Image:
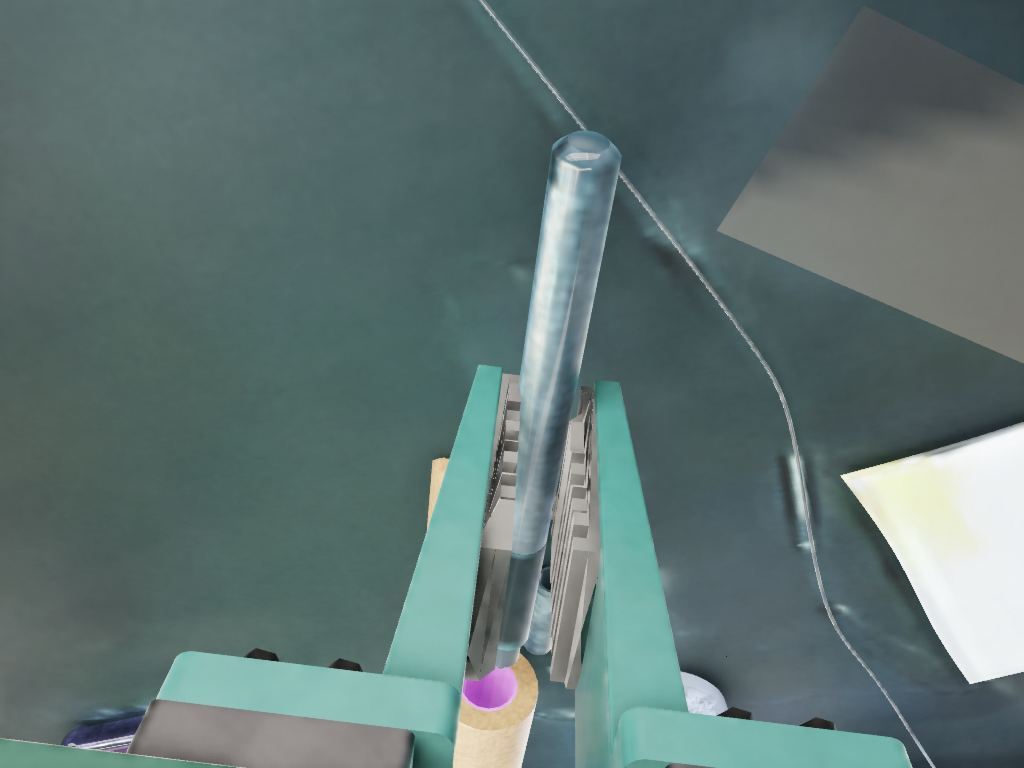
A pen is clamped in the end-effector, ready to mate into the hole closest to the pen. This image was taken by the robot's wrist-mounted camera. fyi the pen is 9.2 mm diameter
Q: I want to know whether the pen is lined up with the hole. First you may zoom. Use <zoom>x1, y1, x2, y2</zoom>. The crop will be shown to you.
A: <zoom>370, 558, 580, 768</zoom>
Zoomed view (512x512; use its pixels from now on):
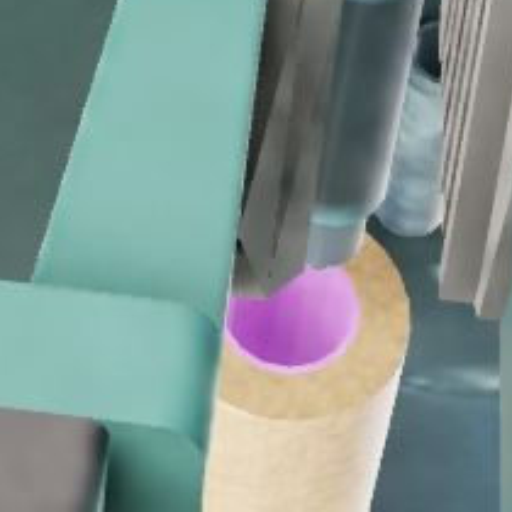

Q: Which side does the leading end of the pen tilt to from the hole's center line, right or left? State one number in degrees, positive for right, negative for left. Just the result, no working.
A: 0

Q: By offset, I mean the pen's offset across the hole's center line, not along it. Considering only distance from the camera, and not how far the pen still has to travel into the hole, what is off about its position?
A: It is too far from the camera

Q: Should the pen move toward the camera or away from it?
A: toward

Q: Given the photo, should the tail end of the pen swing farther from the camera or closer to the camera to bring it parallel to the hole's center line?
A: farther

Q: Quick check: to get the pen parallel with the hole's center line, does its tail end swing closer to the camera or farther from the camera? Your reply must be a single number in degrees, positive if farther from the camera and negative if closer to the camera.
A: 2

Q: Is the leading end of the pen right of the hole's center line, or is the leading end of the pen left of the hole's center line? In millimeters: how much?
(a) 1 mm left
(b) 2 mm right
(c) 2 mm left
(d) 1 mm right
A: b

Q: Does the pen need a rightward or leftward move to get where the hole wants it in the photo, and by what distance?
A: Leftward, 2 mm

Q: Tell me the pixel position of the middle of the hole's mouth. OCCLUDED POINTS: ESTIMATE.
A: (287, 307)

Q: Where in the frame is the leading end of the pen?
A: (318, 266)

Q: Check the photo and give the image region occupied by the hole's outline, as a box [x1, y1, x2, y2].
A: [221, 249, 353, 367]

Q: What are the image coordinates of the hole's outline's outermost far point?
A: (297, 251)

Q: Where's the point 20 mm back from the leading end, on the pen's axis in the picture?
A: (340, 136)

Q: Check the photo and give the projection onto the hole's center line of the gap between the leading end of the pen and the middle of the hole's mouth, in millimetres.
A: 6

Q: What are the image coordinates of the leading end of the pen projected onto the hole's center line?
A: (294, 268)

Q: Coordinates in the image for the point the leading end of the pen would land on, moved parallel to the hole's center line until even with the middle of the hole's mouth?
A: (311, 305)
